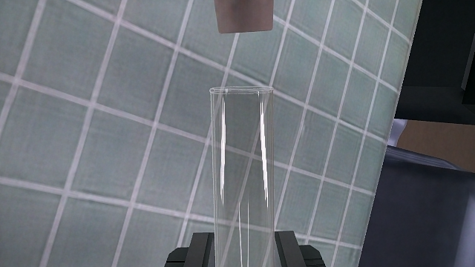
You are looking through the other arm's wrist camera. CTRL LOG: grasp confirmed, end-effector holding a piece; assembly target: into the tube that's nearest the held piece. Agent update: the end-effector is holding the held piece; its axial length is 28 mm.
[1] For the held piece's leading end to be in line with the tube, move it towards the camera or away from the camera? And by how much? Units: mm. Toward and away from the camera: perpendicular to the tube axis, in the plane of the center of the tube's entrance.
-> Hard to tell from this view: somewhere between 9 mm towards and 15 mm away. A closer look or another angle would help.
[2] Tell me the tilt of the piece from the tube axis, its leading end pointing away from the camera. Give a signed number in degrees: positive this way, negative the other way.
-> 4
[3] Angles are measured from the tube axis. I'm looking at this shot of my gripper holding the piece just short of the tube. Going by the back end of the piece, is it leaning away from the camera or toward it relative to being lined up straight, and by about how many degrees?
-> Toward the camera, 4°
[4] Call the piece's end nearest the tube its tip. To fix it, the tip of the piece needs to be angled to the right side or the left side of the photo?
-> It needs to be angled to the left side.
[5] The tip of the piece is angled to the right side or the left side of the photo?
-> It is angled to the right side.
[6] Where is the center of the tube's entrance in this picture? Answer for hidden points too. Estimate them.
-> [241, 87]
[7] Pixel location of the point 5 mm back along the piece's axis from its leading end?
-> [244, 14]
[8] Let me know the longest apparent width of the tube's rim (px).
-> 55 px
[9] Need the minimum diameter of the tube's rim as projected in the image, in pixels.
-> 3 px
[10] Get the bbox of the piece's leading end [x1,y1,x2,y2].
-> [218, 30, 273, 33]
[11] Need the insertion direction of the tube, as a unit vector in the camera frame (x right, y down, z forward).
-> [0.02, 0.99, 0.15]
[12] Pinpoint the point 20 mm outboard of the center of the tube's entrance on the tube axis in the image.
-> [240, 20]
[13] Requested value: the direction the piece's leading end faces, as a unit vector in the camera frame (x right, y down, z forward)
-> [0.06, 0.97, 0.22]
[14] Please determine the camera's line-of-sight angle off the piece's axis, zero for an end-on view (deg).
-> 90 degrees
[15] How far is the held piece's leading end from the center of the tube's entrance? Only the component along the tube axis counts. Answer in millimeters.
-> 16 mm
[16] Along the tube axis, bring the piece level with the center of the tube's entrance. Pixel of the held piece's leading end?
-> [246, 88]
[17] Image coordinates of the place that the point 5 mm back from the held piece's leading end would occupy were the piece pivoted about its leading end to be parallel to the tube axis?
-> [245, 14]
